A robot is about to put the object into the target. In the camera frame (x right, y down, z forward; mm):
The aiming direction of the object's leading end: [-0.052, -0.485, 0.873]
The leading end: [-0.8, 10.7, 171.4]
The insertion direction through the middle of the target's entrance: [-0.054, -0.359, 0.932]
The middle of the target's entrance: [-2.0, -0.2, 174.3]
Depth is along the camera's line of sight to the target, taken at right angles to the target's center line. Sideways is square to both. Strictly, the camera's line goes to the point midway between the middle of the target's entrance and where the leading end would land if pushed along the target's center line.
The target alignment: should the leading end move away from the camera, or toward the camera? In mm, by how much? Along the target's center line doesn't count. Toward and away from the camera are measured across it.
9 mm toward

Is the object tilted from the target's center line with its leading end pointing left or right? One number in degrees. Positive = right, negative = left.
1

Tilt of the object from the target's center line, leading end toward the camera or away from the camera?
Toward
